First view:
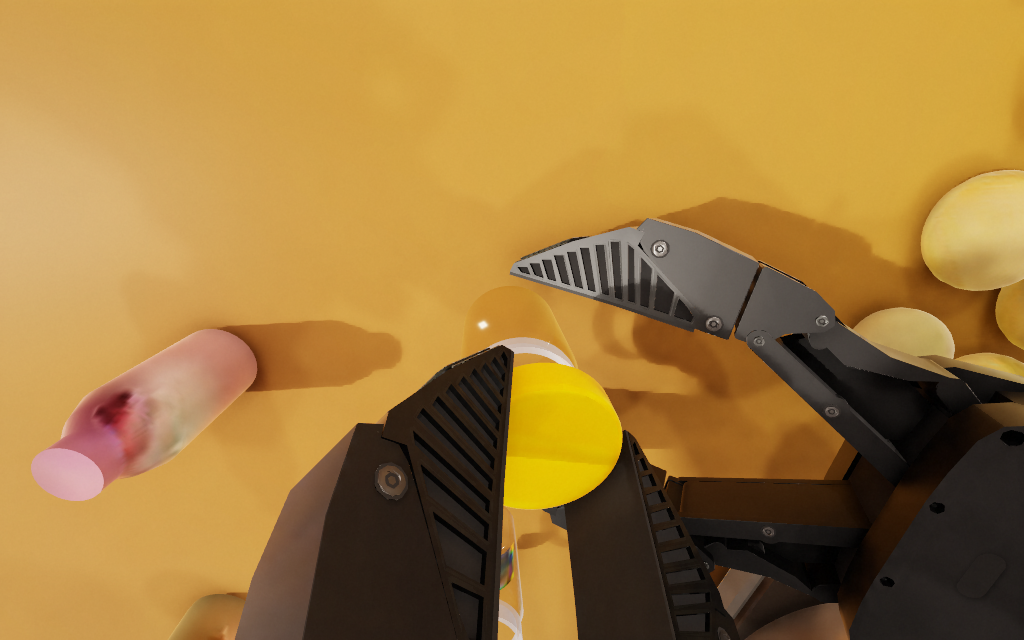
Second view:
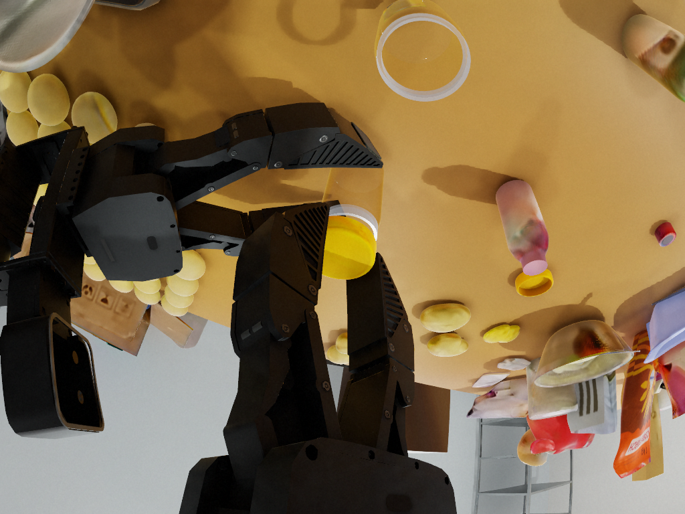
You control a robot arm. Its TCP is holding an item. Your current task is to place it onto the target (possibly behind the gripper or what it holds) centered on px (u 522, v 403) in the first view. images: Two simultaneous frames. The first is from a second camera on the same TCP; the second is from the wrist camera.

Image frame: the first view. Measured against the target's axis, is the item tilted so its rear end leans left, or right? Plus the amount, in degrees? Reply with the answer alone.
Right, 1 deg
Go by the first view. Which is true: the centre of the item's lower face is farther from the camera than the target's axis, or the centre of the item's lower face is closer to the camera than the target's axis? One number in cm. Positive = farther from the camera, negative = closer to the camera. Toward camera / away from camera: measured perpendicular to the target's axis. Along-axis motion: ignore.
0.23
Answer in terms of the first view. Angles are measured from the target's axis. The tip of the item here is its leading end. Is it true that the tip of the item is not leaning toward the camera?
No
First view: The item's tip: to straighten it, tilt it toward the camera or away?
Away, by 7°.
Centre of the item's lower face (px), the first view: (536, 424)
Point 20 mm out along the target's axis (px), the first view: (529, 443)
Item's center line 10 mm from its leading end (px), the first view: (542, 449)
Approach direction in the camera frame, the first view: [-0.07, -0.34, 0.94]
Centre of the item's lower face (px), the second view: (340, 242)
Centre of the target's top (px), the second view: (347, 234)
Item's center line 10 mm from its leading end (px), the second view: (337, 254)
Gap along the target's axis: 0.91 cm
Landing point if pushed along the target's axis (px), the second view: (342, 231)
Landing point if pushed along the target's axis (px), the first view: (532, 408)
